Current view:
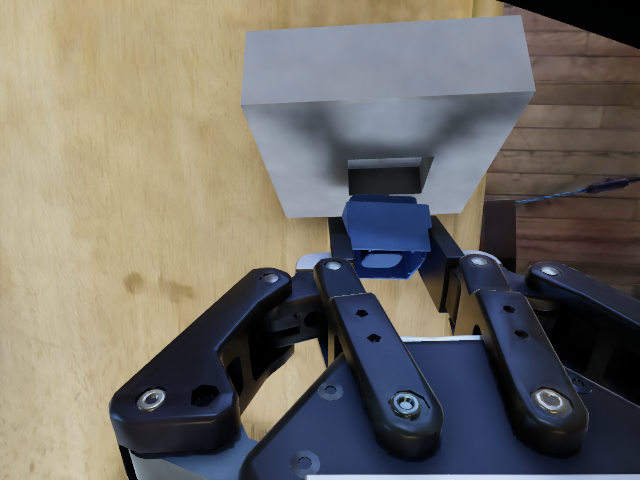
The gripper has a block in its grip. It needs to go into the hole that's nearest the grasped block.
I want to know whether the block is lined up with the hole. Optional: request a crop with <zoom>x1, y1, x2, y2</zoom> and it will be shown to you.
<zoom>280, 70, 500, 290</zoom>
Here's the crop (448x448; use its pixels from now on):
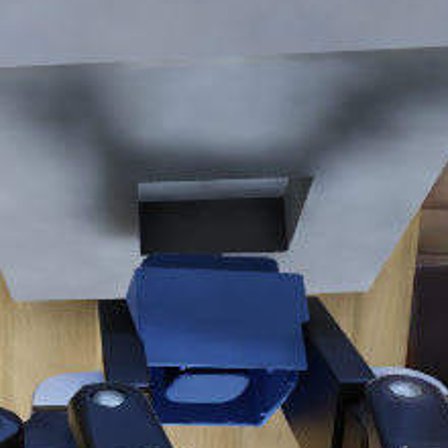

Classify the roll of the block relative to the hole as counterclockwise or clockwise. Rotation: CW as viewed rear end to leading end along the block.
Clockwise

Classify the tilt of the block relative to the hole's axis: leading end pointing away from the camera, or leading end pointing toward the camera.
Away

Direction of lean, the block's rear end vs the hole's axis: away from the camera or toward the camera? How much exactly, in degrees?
Toward, 6°

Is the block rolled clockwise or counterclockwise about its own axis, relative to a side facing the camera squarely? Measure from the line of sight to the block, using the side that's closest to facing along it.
Clockwise
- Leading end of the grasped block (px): [197, 288]
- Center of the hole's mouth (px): [218, 220]
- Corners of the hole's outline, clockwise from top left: [137, 183], [314, 176], [287, 251], [139, 256]
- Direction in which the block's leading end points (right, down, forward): [-0.02, -0.91, 0.42]
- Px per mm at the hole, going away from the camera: 2.2
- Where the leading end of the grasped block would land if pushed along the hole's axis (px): [194, 222]
